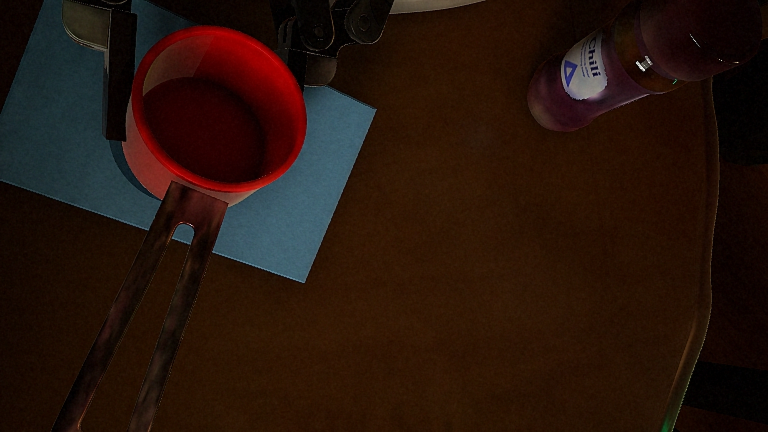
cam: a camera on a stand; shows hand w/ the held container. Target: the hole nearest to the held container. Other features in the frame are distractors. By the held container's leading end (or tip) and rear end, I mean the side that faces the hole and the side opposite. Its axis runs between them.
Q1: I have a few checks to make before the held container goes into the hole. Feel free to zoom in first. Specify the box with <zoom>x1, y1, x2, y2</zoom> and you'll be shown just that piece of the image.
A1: <zoom>0, 0, 370, 370</zoom>
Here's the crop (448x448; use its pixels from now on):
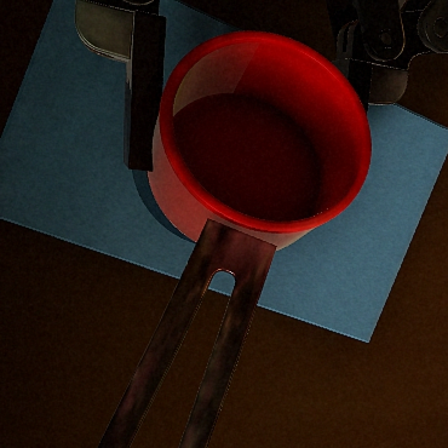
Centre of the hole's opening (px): (223, 166)
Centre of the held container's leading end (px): (241, 172)
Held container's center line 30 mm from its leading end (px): (268, 137)
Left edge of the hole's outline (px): (131, 166)
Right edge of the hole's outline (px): (309, 166)
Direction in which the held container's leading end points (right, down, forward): [-0.52, 0.17, 0.84]
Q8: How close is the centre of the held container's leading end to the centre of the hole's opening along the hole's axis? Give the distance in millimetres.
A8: Hard to tell when looking along the axis: probably 13 to 36 mm. A side view would help.
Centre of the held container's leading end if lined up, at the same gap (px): (215, 168)
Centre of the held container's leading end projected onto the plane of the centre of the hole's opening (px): (246, 169)
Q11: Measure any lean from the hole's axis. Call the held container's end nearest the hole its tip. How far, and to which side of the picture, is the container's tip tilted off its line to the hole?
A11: 16° to the left
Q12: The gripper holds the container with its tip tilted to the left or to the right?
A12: The tip is tilted to the left.
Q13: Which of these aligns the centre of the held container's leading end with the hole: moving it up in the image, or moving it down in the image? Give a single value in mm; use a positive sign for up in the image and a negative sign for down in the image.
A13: 1.2
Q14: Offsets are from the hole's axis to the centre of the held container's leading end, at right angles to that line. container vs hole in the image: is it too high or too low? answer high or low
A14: low
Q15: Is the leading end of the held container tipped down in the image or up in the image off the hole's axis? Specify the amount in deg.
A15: Down, 18 degrees
